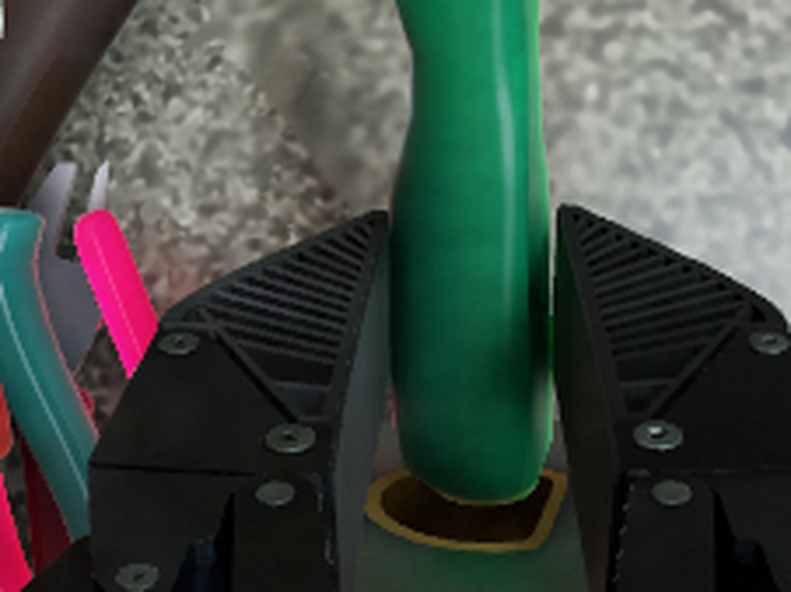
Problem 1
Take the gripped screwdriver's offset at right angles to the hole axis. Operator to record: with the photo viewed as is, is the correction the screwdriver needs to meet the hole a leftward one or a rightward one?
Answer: Leftward
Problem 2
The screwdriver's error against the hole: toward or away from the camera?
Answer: Away
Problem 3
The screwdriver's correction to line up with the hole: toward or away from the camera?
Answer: Toward
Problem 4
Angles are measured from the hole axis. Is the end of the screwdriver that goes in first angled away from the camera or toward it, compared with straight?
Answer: away
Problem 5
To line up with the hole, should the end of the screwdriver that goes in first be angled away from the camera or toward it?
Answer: toward
